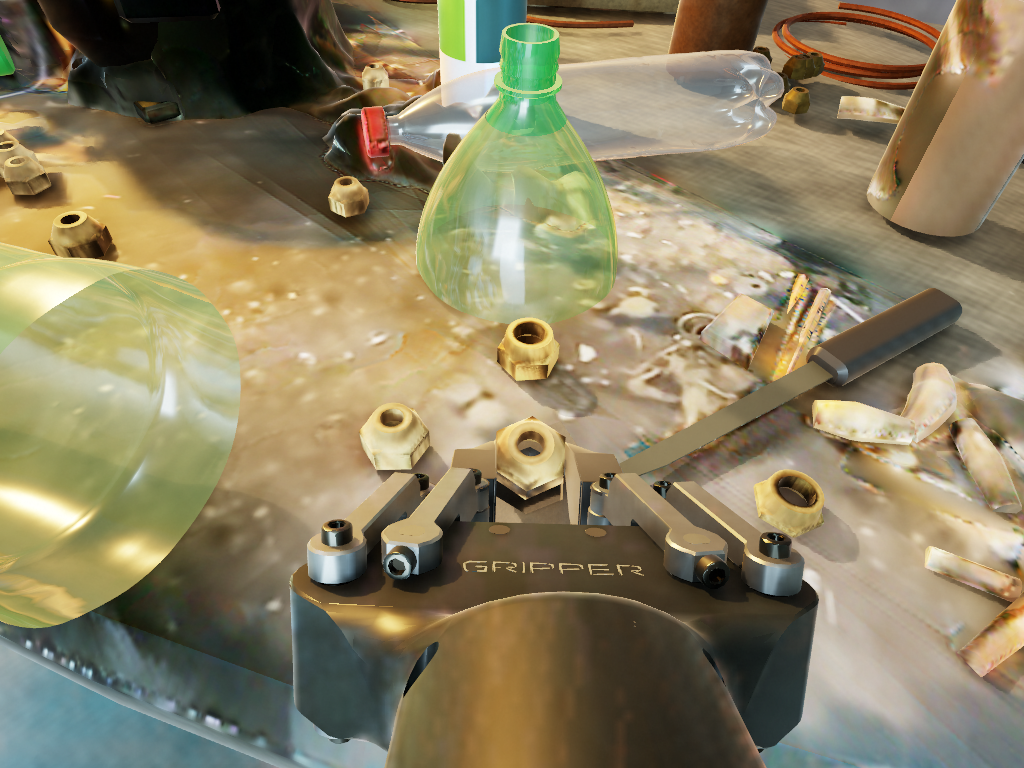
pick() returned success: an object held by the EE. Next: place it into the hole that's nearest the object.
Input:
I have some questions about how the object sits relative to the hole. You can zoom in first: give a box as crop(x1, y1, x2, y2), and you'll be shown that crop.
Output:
crop(470, 390, 610, 530)
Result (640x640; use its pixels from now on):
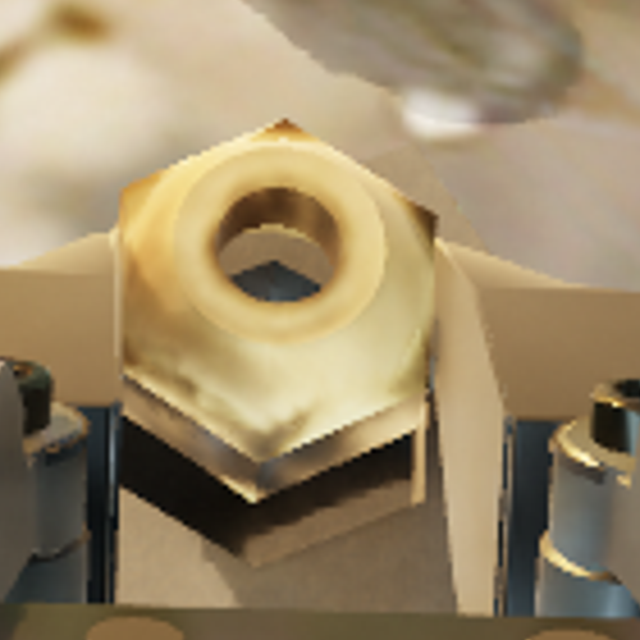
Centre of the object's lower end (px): (265,334)
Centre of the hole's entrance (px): (264,407)
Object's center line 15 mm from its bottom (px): (276,261)
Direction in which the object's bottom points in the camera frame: [-0.03, 0.46, 0.89]
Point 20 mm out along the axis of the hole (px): (279,250)
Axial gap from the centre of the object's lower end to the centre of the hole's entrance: 5.7 mm
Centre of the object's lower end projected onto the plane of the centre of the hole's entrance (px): (262,376)
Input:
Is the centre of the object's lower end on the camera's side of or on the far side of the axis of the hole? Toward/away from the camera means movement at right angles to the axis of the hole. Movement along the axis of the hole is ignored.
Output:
Far side
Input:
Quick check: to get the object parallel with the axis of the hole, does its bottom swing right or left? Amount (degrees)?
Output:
Right, 1°
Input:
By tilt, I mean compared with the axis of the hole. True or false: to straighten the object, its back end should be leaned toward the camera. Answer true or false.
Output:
false
